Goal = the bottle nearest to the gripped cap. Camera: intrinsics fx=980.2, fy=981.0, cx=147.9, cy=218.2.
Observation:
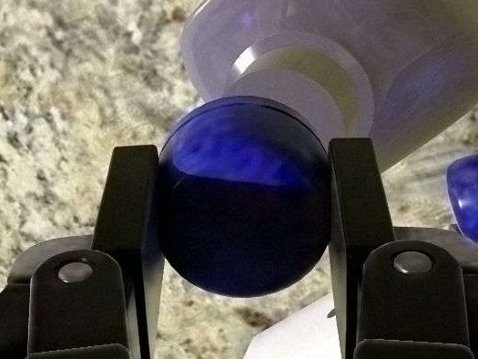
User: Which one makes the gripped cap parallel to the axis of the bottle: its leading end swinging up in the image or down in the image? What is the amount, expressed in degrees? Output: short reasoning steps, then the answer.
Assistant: Leading end at (242,174)
10 mm back along its center line: (242,202)
If it were straight, that would be at (228,196)
The difference has a component of 4.5 px down in the image
At about 5.36 px/mm, that's 4.5 / 5.36 = 0.8 mm
Its tail end leans asin(0.8 / 10) = 5° that way, so its leading end points up in the image
=> Down, 5 deg
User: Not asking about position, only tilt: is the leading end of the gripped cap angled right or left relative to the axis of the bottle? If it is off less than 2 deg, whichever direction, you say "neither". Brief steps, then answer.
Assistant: Leading end at (242,174)
10 mm back along its center line: (242,202)
If it were straight, that would be at (228,196)
The difference has a component of 14.3 px right
At about 5.78 px/mm, that's 14.3 / 5.78 = 2.5 mm
Its tail end leans asin(2.5 / 10) = 14° that way, so its leading end points left
=> Left
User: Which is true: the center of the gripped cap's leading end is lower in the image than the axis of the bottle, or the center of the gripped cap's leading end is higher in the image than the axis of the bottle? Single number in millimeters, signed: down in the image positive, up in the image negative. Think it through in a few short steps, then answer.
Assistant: Leading end at (242,174), bottle at (277,133)
Gap along the axis ≈ 19.0 mm
Pushed straight on, it lands at (267,137)
Its miss has a component of 5.5 px down in the image
Scale that way ≈ 4.83 px/mm
Offset = 5.5 / 4.83 = 1.1 mm
=> 1.1
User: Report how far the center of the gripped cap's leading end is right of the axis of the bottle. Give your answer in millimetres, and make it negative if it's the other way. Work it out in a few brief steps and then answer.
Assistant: Leading end at (242,174), bottle at (277,133)
Gap along the axis ≈ 19.0 mm
Pushed straight on, it lands at (267,137)
Its miss has a component of 10.0 px left
Scale that way ≈ 5.09 px/mm
Offset = 10.0 / 5.09 = 2.0 mm
=> -2.0
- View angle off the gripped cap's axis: 28 deg
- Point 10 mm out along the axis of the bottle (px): (265,151)
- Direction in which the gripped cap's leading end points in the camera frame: [0.09, -0.51, 0.86]
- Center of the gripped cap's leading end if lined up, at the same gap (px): (254,170)
